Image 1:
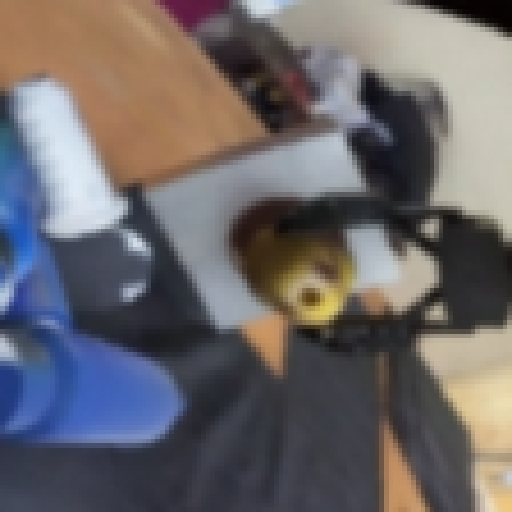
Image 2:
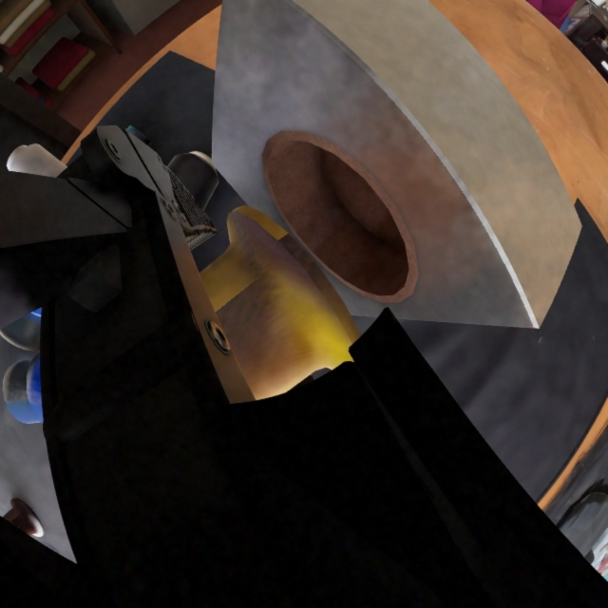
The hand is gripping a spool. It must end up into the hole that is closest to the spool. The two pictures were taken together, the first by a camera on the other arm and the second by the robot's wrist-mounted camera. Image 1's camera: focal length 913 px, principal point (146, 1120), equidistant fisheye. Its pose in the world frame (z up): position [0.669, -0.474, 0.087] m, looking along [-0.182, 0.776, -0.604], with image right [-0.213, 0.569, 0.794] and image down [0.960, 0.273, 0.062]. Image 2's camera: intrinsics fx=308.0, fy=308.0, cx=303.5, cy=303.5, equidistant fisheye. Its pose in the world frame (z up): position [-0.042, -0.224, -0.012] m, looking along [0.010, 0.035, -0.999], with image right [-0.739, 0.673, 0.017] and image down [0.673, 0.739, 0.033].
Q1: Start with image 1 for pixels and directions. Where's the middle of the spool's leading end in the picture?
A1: (299, 269)
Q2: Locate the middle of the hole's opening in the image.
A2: (287, 245)
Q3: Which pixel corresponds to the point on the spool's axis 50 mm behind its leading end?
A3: (304, 284)
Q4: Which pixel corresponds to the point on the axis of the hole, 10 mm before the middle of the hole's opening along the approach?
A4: (288, 249)
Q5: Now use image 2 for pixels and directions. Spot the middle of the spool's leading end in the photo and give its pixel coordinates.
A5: (294, 293)
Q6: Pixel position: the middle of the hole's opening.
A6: (330, 224)
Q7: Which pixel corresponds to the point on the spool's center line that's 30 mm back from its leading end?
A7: (236, 338)
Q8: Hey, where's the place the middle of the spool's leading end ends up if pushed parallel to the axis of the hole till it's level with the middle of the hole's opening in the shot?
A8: (348, 244)
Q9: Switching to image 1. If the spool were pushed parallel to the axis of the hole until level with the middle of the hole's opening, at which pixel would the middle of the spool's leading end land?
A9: (295, 257)
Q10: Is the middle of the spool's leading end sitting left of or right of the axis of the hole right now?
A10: right
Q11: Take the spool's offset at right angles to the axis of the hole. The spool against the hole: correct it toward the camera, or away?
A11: toward the camera
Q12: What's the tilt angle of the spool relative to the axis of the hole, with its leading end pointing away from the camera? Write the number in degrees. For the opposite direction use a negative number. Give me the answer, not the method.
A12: 4.6
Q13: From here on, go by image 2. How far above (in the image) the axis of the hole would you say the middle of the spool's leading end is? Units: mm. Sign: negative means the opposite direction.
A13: -11.9
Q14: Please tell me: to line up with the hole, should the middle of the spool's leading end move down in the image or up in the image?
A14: up
